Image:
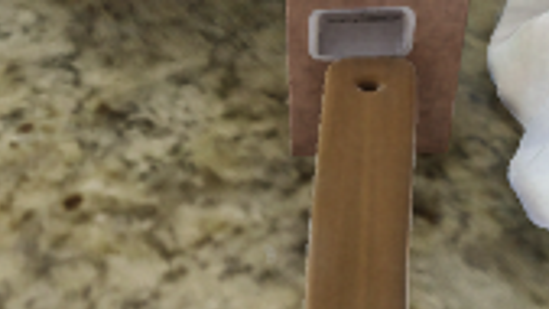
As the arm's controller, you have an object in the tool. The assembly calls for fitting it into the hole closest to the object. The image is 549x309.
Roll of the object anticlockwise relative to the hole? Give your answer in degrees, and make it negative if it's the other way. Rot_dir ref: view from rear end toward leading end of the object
-1

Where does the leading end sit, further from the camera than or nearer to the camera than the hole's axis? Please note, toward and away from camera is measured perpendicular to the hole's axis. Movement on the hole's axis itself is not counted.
Further

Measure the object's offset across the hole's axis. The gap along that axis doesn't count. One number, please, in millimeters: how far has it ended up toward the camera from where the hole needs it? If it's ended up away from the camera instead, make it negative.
-7.1 mm

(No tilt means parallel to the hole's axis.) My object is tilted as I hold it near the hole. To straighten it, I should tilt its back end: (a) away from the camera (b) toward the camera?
a

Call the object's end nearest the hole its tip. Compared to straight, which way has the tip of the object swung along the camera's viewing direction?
Away from the camera

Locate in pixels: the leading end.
(370, 73)

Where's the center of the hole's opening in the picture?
(360, 34)

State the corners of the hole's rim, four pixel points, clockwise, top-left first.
(314, 13), (409, 9), (405, 54), (314, 57)

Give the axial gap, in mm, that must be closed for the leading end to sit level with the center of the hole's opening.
6.0 mm

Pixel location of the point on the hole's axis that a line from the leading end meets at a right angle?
(360, 46)

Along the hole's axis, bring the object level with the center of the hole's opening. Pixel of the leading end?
(370, 60)
